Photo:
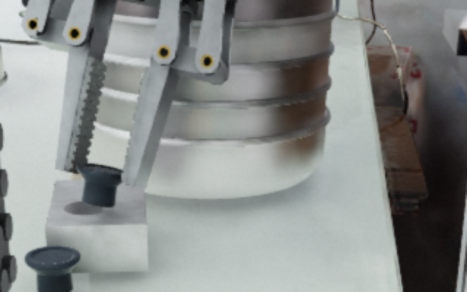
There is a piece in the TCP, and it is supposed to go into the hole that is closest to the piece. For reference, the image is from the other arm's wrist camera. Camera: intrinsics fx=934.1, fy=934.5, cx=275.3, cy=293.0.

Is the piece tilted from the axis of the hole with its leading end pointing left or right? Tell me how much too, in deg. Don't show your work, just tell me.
12 degrees left
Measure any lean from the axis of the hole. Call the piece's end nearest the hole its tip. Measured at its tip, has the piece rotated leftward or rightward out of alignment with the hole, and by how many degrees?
Leftward, 12°
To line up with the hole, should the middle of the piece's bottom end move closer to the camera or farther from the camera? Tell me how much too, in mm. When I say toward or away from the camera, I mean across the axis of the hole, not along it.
9.5 mm farther
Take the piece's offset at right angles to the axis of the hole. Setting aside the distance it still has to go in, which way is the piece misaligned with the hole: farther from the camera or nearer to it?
Nearer
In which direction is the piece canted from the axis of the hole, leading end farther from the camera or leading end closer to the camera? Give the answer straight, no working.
closer
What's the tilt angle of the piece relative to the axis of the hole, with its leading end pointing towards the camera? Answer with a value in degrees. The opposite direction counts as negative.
8
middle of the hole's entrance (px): [86, 207]
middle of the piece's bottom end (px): [97, 203]
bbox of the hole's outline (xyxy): [63, 200, 108, 215]
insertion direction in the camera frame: [-0.03, 0.91, 0.41]
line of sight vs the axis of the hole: 71 degrees
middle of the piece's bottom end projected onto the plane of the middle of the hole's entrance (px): [98, 213]
